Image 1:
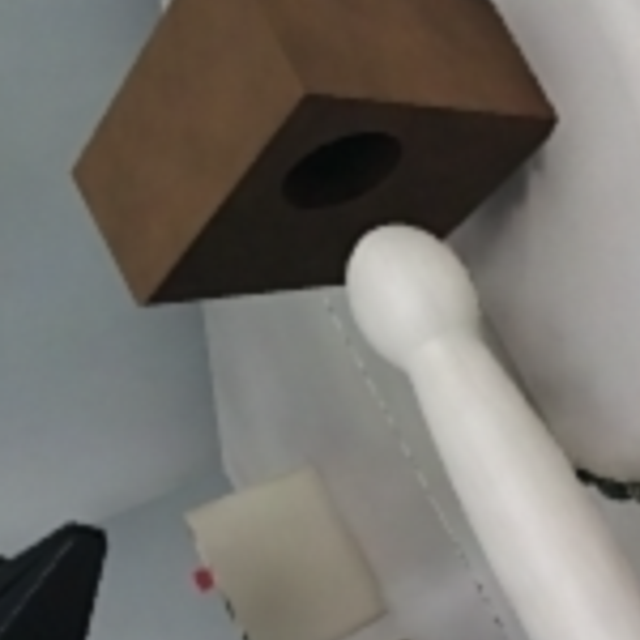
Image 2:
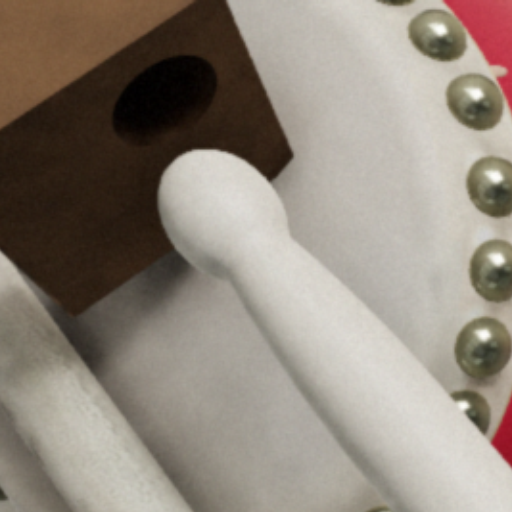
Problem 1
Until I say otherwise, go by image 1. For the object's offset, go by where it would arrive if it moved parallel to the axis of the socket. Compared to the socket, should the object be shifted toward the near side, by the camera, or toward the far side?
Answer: Toward the near side, 5 mm.
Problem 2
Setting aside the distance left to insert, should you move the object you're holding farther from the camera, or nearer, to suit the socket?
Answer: Nearer
